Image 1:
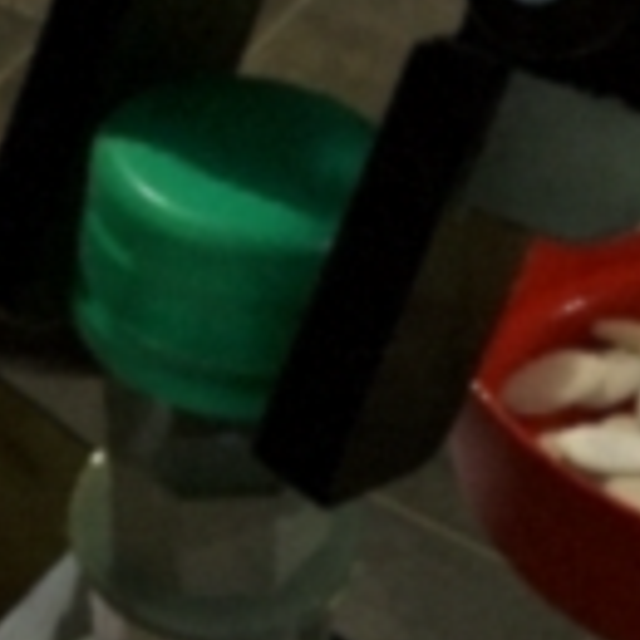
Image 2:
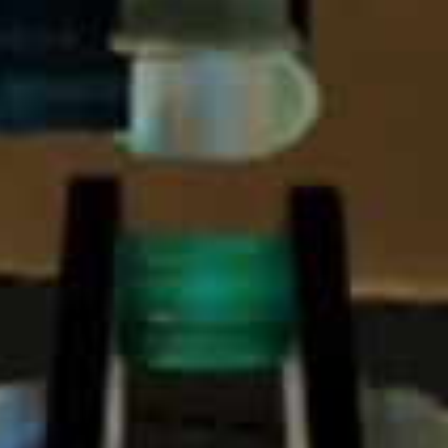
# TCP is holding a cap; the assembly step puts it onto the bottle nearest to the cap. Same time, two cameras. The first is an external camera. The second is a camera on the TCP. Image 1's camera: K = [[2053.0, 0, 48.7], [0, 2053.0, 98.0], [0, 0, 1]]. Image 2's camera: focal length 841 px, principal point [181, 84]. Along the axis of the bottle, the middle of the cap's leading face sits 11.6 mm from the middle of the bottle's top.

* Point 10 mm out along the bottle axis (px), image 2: [200, 222]
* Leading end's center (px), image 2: [203, 233]
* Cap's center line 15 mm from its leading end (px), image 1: [254, 168]
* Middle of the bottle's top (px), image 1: [218, 409]
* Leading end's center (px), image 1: [225, 318]
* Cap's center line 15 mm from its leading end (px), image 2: [202, 343]
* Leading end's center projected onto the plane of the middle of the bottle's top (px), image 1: [222, 412]
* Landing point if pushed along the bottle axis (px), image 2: [204, 151]
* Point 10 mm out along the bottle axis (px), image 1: [221, 329]
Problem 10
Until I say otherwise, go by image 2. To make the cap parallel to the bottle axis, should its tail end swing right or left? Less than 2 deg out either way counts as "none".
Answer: none
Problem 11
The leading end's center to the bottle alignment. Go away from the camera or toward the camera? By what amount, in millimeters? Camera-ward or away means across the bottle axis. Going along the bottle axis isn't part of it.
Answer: 0.0 mm
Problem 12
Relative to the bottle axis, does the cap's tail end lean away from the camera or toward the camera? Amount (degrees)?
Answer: Toward, 11 deg
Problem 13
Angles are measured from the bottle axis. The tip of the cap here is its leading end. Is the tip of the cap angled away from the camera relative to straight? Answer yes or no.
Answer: yes
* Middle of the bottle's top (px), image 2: [201, 151]
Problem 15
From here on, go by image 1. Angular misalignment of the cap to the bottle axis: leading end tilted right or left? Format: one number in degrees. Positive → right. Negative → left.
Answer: -7
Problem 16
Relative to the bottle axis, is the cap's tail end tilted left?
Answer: No
